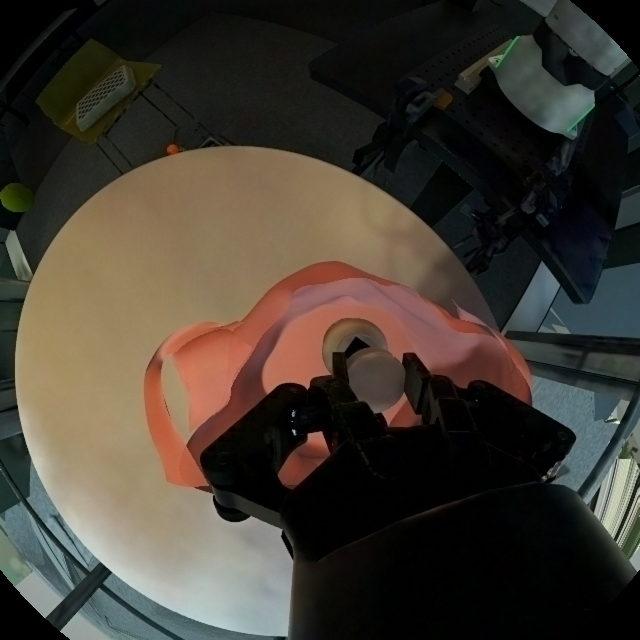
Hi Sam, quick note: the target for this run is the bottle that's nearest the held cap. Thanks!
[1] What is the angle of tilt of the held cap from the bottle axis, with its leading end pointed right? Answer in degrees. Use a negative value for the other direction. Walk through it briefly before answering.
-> Leading end at (370,377)
10 mm back along its center line: (374,383)
If it were straight, that would be at (373,380)
The difference has a component of 1.4 px right
At about 1.67 px/mm, that's 1.4 / 1.67 = 0.8 mm
Its rear end leans asin(0.8 / 10) = 5° that way, so its leading end points left
So: -5
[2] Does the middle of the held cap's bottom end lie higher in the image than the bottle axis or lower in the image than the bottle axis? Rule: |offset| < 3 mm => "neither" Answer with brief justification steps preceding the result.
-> Leading end at (370,377), bottle at (359,355)
Gap along the axis ≈ 34.1 mm
Pushed straight on, it lands at (363,367)
Its miss has a component of 11.7 px down in the image
Scale that way ≈ 1.34 px/mm
Offset = 11.7 / 1.34 = 8.7 mm
So: lower
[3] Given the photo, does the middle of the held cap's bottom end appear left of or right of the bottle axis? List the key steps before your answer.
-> Leading end at (370,377), bottle at (359,355)
Gap along the axis ≈ 34.1 mm
Pushed straight on, it lands at (363,367)
Its miss has a component of 4.8 px right
Scale that way ≈ 1.34 px/mm
Offset = 4.8 / 1.34 = 3.6 mm
So: right
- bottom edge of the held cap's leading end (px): (368,405)
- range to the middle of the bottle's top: 20.7 cm
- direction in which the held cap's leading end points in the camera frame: [-0.06, -0.17, 0.98]
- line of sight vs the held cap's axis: 26°
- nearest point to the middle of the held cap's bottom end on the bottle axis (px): (365,363)
